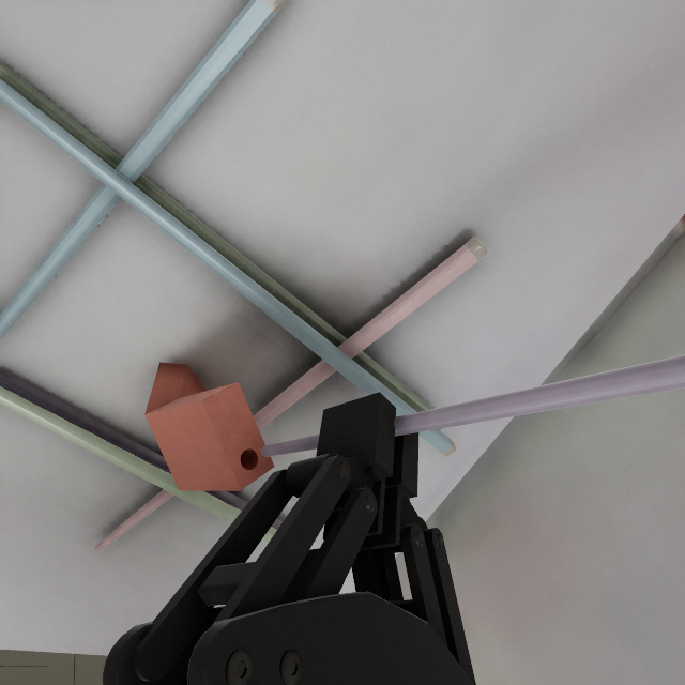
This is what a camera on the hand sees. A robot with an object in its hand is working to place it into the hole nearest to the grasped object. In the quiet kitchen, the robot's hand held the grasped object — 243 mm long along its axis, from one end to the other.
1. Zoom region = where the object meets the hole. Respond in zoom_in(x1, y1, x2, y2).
zoom_in(220, 400, 330, 510)
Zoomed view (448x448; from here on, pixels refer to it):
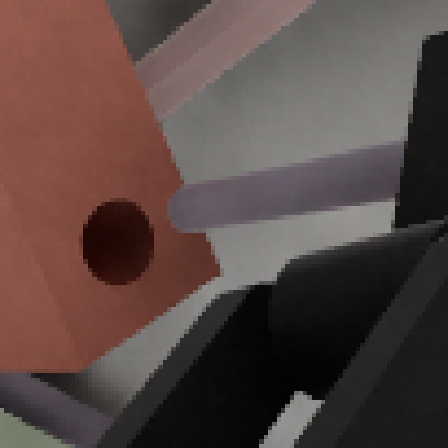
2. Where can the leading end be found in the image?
(177, 211)
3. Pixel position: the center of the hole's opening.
(118, 242)
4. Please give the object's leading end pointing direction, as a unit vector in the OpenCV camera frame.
[-0.79, 0.25, 0.56]
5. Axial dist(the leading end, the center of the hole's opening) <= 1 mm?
no
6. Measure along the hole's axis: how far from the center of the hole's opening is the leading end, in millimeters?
8 mm
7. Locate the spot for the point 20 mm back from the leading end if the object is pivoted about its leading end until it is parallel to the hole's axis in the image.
(344, 196)
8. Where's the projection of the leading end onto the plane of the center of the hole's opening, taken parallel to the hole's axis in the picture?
(117, 216)
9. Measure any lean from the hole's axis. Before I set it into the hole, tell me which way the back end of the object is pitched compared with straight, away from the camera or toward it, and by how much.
Away from the camera by 9°
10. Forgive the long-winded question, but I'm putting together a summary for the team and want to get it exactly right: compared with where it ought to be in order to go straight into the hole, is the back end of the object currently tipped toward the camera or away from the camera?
Away
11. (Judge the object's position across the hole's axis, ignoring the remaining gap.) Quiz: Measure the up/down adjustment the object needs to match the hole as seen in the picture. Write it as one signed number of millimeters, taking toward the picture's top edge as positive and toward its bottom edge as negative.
-2 mm
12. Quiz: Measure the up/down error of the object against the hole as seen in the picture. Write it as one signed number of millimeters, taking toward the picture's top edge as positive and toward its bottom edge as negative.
+2 mm
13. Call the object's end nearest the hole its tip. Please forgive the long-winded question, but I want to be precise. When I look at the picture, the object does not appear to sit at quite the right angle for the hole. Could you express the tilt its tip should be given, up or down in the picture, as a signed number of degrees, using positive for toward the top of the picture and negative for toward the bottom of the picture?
+4°
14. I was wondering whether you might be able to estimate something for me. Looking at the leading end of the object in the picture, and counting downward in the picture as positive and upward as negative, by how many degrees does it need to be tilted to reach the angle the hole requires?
-4°
